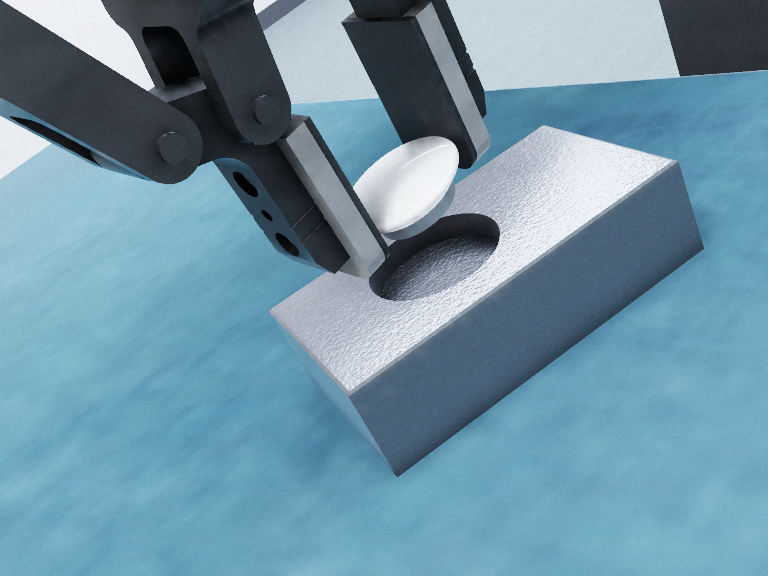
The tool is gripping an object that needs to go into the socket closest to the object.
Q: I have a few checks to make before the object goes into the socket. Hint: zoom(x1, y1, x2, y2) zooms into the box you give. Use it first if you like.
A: zoom(270, 140, 600, 470)
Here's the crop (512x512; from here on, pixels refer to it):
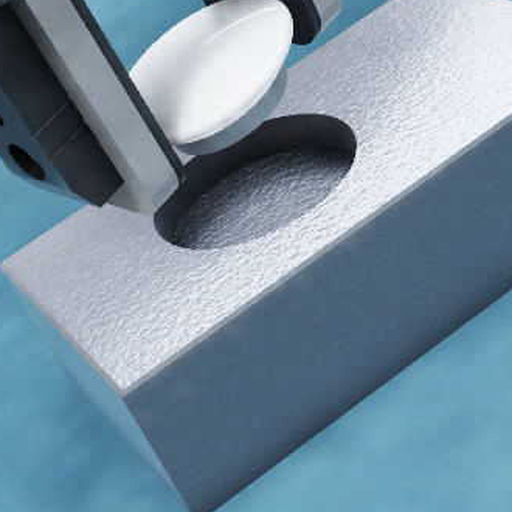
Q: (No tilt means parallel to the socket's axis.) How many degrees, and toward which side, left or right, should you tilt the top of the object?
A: 10 degrees, right
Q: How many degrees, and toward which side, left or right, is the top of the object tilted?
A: 10 degrees, left
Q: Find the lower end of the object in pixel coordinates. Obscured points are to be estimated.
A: (228,104)
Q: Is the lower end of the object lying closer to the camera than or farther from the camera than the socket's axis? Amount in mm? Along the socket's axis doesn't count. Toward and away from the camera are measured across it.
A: 5 mm closer
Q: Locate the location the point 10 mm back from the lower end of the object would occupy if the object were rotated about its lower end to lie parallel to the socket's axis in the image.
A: (199,45)
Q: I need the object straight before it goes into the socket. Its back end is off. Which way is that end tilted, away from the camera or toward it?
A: Toward the camera.
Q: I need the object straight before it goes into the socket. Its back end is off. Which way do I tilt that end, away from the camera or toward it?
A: Away from the camera.
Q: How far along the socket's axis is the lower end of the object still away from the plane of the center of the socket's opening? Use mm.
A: 15 mm
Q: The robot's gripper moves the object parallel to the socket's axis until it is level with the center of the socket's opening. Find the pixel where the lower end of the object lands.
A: (269,190)
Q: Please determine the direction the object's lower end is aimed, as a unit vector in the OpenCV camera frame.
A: [0.54, 0.64, 0.55]
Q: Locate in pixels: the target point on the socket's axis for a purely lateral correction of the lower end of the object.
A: (212,94)
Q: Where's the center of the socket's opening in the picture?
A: (252,178)
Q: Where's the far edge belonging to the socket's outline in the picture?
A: (231,133)
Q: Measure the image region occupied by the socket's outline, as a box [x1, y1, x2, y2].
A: [153, 113, 356, 249]
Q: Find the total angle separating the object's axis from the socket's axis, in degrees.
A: 11
